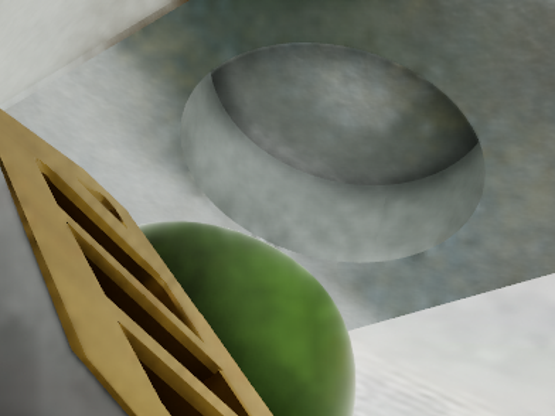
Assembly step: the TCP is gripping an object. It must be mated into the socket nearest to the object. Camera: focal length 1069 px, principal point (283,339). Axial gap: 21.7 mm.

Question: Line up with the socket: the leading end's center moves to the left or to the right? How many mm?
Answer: 7.0 mm right
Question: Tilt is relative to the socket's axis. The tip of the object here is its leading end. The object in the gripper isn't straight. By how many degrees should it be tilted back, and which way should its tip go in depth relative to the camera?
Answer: 5°, tip toward the camera
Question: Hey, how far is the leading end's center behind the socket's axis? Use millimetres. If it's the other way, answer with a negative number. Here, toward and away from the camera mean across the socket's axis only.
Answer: -0.7
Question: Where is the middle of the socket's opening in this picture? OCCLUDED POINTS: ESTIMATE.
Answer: (329,164)
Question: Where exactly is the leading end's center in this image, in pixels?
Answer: (211,313)
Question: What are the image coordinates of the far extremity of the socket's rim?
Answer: (300,253)
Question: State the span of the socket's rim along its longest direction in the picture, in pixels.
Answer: 310
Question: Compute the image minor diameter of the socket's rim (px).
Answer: 211
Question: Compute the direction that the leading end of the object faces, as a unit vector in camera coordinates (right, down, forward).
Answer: [0.20, -0.77, 0.61]
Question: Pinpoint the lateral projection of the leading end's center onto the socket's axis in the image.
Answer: (284,338)
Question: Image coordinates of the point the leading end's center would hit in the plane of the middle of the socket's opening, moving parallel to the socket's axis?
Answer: (265,141)
